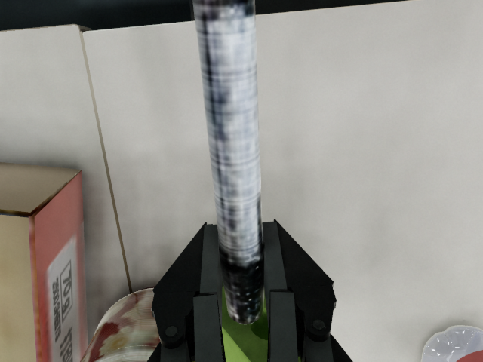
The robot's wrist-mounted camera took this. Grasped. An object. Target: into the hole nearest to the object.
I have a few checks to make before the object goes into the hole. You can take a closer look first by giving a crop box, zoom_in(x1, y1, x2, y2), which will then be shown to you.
zoom_in(150, 172, 340, 362)
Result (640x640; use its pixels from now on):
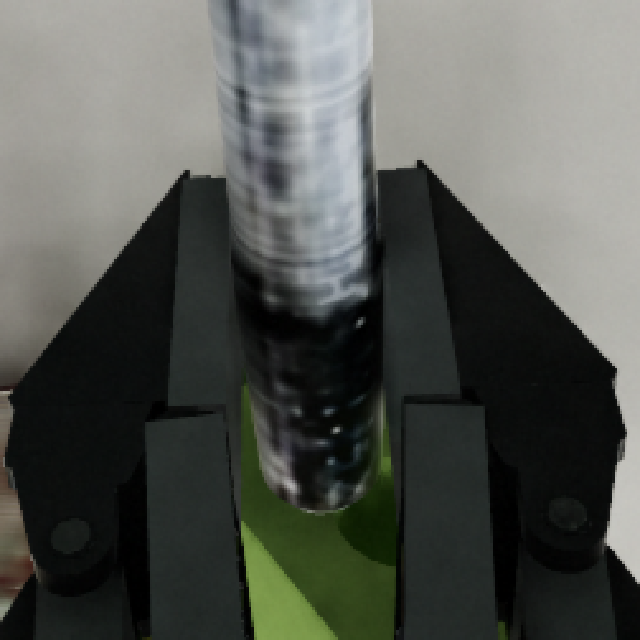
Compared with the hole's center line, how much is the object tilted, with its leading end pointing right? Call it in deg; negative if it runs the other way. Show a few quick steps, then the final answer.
Leading end at (322, 473)
50 mm back along its center line: (302, 192)
If it were straight, that would be at (367, 190)
The difference has a component of 62.4 px left
At about 8.48 px/mm, that's 62.4 / 8.48 = 7.4 mm
Its back end leans asin(7.4 / 50) = 9° that way, so its leading end points right
Answer: 9
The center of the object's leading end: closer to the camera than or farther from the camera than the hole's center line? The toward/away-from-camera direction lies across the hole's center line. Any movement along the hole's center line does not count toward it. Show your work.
Leading end at (322, 473), hole at (398, 510)
Gap along the axis ≈ 9.4 mm
Pushed straight in, it lands at (315, 517)
Its miss has a component of 24.4 px closer to the camera
Scale that way ≈ 5.78 px/mm
Offset = 24.4 / 5.78 = 4.2 mm
Answer: closer
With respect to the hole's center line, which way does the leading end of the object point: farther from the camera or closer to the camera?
farther
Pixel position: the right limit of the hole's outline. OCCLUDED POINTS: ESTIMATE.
(464, 524)
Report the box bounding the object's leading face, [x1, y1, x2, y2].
[268, 430, 377, 519]
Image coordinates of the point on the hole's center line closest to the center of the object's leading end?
(407, 466)
